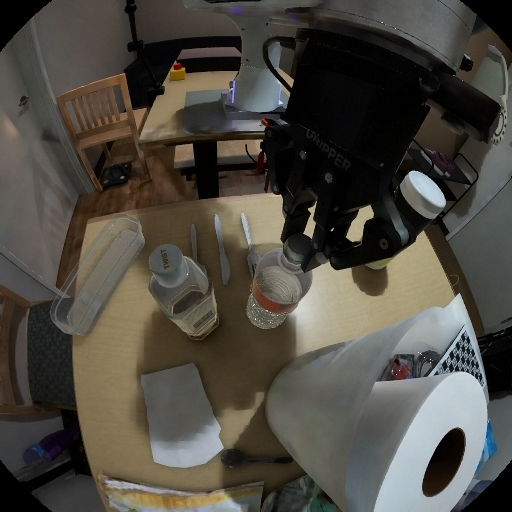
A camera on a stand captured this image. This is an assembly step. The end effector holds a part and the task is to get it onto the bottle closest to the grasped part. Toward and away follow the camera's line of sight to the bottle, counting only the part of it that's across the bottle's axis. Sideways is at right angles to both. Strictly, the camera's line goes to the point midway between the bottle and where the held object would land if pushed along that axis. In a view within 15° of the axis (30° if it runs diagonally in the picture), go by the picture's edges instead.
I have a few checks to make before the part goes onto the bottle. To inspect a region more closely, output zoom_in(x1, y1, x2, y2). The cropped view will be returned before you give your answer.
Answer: zoom_in(250, 200, 350, 300)
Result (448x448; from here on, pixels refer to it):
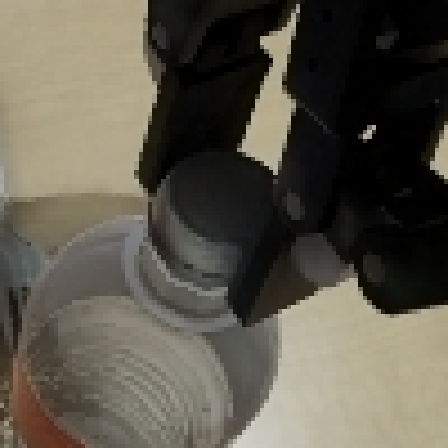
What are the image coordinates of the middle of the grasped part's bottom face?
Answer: (217, 229)
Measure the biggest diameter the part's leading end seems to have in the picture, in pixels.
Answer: 143
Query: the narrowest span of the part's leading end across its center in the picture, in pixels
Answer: 111
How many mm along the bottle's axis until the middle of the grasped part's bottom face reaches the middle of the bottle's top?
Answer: 3.0 mm
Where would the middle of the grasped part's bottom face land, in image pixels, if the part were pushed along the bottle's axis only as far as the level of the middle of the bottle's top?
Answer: (213, 236)
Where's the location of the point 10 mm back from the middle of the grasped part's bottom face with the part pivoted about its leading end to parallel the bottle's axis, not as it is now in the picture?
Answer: (230, 203)
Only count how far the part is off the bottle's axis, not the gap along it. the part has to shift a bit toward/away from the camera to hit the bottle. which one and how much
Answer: toward, 3.0 mm
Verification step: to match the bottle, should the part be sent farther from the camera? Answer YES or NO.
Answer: NO
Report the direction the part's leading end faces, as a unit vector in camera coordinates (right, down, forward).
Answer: [-0.06, 0.57, 0.82]
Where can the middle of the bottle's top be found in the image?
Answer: (204, 245)
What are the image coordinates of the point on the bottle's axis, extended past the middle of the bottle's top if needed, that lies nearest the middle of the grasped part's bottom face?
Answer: (207, 237)
